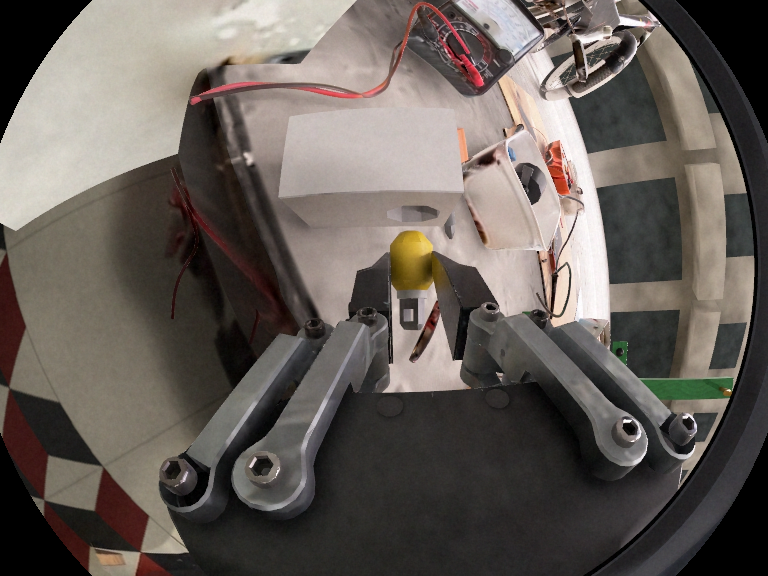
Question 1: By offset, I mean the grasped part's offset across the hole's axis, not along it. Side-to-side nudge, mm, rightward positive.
1.6 mm
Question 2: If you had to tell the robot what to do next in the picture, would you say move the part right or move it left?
I'd say move it right.
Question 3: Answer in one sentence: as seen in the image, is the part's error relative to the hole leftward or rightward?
Its error is leftward.
